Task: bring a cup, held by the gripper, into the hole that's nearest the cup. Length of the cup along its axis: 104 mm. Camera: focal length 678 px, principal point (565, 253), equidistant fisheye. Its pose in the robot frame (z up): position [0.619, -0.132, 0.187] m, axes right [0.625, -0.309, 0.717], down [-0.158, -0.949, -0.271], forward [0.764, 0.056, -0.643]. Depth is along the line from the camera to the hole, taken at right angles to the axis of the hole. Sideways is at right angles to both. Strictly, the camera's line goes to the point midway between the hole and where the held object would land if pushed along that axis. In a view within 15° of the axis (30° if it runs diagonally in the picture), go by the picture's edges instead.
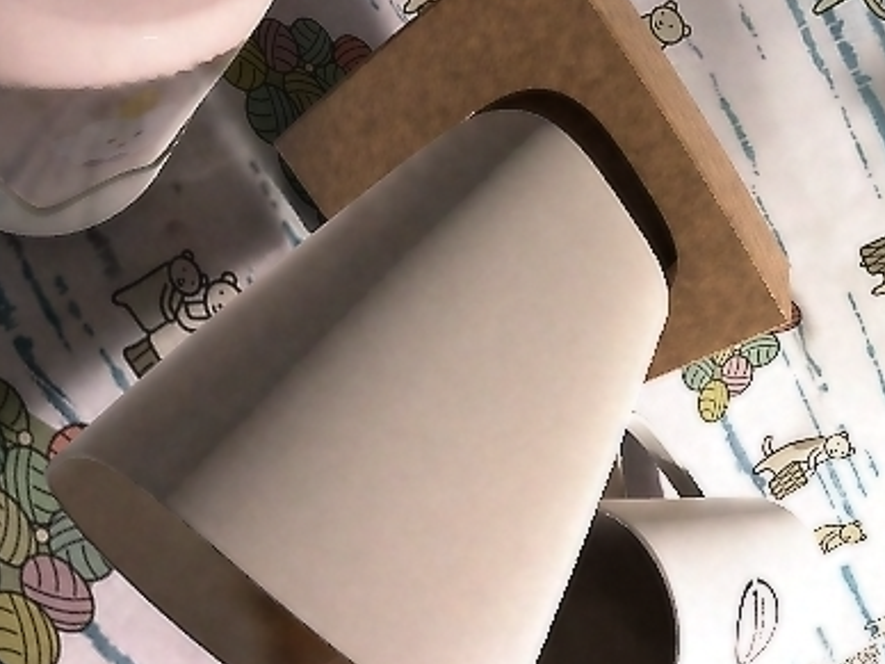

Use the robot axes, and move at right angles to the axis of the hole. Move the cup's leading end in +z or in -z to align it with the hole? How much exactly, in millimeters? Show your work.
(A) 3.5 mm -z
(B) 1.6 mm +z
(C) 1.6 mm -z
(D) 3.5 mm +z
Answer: Move right ≈ -0.1 mm, along [0.45, -0.81, 0.37]
Move away from the camera ≈ 3.9 mm, along [-0.06, -0.44, -0.89]
z: -0.1 × 0.37 + 3.9 × -0.89 = -3.5 mm
=> A
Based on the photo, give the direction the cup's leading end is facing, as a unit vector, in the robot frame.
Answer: [0.89, 0.43, -0.12]
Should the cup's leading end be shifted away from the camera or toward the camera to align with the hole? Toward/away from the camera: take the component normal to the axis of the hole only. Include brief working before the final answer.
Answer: Leading end at (513, 255), hole at (528, 235)
Gap along the axis ≈ 17.9 mm
Pushed straight in, it lands at (536, 225)
Its miss has a component of 12.8 px toward the camera
Scale that way ≈ 3.31 px/mm
Offset = 12.8 / 3.31 = 3.9 mm
=> Away
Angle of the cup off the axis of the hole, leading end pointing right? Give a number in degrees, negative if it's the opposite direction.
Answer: +1
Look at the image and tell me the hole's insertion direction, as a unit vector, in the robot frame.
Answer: [0.89, 0.38, -0.25]
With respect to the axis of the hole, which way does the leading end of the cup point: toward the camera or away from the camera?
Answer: Toward
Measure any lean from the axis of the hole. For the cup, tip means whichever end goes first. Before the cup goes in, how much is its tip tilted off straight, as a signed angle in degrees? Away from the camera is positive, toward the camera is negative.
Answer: -8°
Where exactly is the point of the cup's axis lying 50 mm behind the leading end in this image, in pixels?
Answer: (406, 397)
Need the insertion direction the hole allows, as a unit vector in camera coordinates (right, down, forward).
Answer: [0.26, -0.44, 0.86]
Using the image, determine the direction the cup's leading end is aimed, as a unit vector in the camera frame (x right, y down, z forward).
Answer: [0.34, -0.52, 0.79]
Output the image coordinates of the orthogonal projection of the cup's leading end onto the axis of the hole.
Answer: (505, 266)
